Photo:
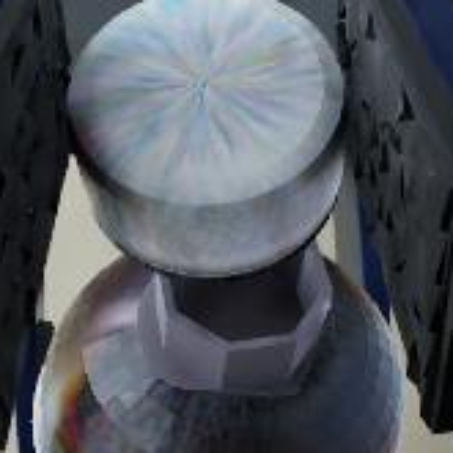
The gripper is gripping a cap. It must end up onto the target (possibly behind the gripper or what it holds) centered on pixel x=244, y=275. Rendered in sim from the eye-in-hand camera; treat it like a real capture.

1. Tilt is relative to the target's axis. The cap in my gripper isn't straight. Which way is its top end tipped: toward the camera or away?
Toward the camera.
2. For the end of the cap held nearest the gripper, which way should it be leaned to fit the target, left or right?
right
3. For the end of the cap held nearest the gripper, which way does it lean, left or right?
left
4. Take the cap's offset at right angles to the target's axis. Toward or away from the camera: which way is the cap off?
Toward the camera
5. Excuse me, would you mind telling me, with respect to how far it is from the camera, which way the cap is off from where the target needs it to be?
Too near the camera
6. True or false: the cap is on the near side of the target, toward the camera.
True
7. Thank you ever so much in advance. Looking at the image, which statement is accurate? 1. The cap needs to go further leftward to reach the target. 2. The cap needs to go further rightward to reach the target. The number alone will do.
2
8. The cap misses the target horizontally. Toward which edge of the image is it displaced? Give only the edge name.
left
